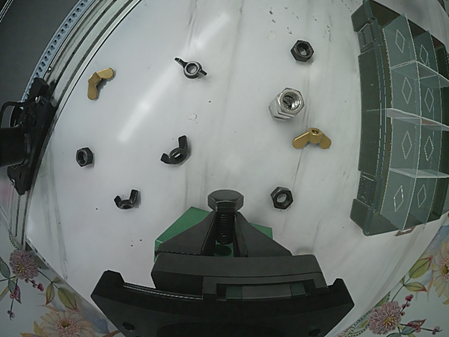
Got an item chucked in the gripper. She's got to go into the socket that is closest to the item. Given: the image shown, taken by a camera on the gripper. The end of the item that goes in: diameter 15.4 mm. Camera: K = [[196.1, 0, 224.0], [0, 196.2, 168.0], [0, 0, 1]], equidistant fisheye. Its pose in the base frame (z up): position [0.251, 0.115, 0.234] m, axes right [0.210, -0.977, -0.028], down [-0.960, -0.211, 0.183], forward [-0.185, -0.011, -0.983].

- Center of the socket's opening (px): (222, 249)
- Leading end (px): (225, 240)
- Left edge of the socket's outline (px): (212, 247)
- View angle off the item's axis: 55.8°
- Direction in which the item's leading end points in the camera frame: [-0.01, 0.97, 0.23]
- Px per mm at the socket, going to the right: 1.2
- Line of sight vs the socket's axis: 56.0°
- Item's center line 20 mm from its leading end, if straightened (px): (230, 218)
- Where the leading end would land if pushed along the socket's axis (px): (222, 251)
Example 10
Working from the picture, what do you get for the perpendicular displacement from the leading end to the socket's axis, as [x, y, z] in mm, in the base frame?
[0.0, 0.2, -2.3]
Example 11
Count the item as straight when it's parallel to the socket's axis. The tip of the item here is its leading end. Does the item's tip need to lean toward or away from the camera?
It needs to lean toward the camera.
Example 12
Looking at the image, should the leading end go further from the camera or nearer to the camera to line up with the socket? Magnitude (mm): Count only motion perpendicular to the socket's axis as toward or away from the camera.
Further, 2.3 mm
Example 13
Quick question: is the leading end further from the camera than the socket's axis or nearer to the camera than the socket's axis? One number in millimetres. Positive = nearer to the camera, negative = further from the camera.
2.3
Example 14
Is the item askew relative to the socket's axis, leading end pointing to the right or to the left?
Right
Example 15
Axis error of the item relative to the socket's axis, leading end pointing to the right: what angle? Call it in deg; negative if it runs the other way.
10.8
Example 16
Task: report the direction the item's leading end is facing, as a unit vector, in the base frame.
[-0.98, -0.19, -0.05]
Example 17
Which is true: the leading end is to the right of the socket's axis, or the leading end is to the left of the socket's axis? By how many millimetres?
Right, 0.5 mm
